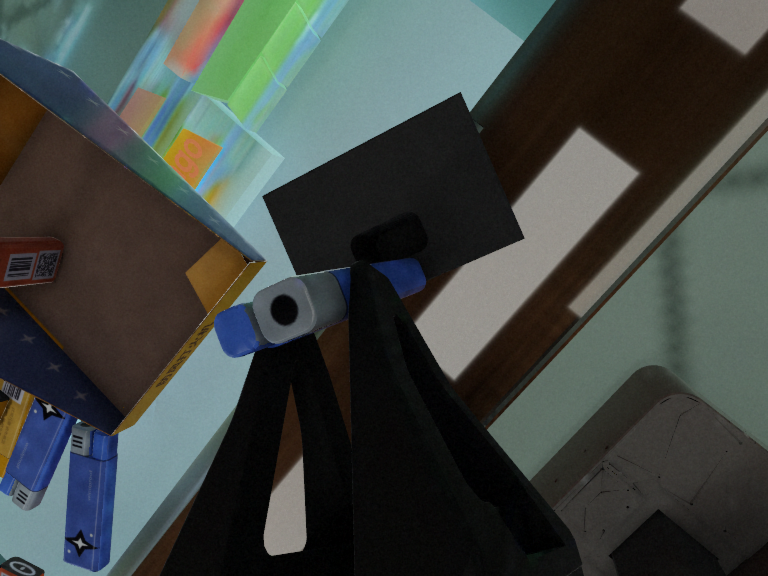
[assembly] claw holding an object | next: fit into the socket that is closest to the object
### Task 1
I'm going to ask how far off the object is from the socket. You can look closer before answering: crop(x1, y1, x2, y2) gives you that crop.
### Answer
crop(290, 150, 520, 380)
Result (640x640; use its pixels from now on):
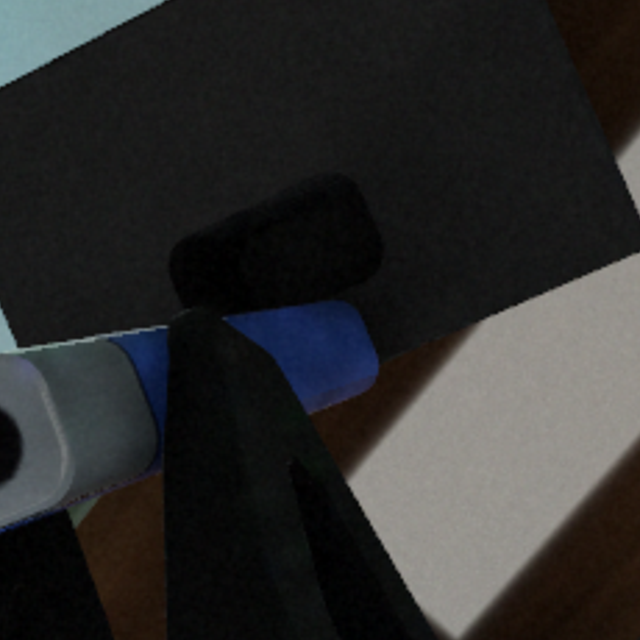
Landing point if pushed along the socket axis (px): (301, 365)
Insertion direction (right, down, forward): [0.25, -0.10, 0.96]
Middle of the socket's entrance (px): (273, 258)
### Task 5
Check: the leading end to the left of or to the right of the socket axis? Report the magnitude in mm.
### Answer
3.7 mm right
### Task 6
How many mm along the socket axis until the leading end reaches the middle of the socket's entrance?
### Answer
Hard to tell from nearly end-on: roughly 0 to 21 mm. A side view would help.
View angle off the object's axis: 20°
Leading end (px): (281, 373)
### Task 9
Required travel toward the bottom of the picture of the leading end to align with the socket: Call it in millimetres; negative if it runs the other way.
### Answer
-14.0
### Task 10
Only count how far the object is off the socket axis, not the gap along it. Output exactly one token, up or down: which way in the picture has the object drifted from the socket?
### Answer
down
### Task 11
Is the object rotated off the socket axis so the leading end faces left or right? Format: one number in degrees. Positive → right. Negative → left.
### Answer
+5
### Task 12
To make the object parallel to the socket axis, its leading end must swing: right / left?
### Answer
Left
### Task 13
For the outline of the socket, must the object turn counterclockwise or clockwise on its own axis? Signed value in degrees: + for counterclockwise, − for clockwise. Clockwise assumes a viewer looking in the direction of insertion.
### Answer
+1
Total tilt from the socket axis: 5°
